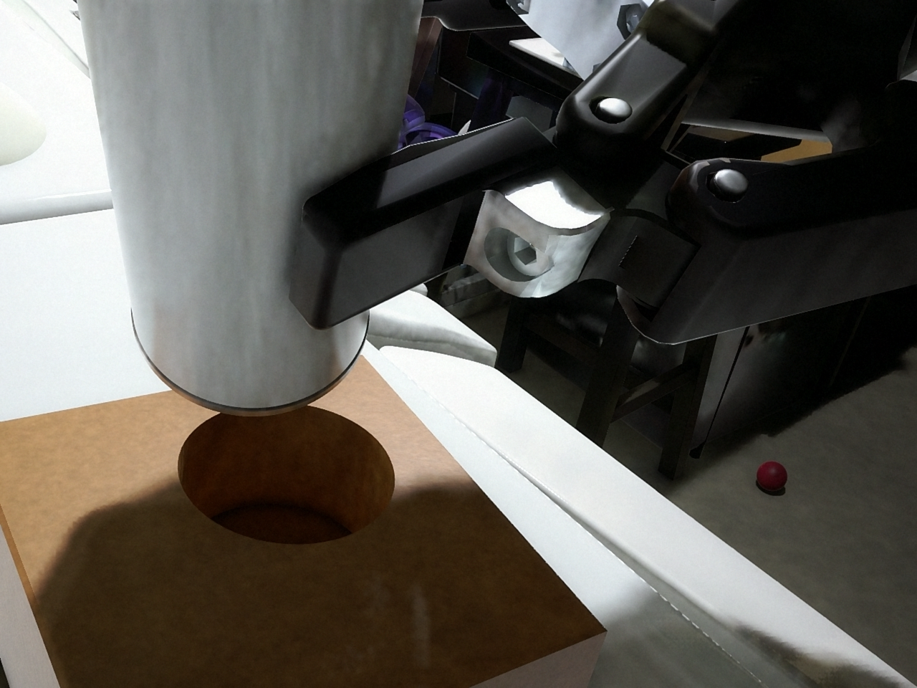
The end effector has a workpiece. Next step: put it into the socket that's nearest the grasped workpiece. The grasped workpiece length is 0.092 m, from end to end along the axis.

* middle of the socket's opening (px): (288, 467)
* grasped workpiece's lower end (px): (252, 311)
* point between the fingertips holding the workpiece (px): (186, 148)
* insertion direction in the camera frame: [-0.18, 0.84, 0.52]
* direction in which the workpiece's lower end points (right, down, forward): [-0.16, 0.51, 0.85]
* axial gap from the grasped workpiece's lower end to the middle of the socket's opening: 34.7 mm
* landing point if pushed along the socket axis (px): (239, 465)
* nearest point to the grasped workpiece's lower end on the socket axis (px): (306, 315)

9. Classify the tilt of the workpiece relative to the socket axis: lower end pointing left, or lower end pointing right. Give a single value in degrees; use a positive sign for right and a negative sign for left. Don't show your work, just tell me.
2

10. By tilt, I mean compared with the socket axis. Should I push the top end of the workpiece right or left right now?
Right

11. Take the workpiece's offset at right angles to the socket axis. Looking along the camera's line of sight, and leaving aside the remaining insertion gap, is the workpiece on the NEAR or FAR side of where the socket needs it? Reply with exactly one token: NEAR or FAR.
NEAR

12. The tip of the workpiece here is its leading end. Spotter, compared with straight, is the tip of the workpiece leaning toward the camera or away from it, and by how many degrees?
Away from the camera, 27°
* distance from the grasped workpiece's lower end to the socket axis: 9.3 mm
